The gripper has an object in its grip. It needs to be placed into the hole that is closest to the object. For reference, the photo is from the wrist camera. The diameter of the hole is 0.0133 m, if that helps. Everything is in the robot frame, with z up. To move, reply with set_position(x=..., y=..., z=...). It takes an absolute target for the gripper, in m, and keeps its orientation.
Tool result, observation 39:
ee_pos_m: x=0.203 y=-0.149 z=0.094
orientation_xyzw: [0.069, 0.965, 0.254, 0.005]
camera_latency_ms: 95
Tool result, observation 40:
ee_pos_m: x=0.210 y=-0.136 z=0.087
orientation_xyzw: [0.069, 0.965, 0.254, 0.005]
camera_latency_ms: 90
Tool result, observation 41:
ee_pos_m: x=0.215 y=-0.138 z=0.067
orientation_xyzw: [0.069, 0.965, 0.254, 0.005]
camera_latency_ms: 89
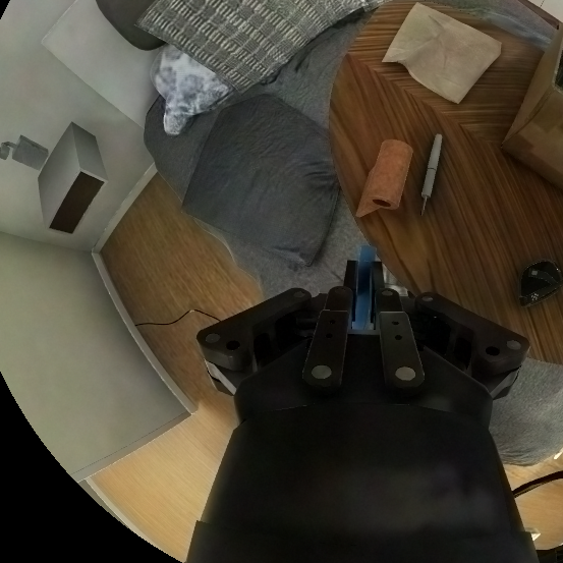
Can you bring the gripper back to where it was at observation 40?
set_position(x=0.210, y=-0.136, z=0.087)
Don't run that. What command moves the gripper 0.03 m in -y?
set_position(x=0.215, y=-0.168, z=0.067)
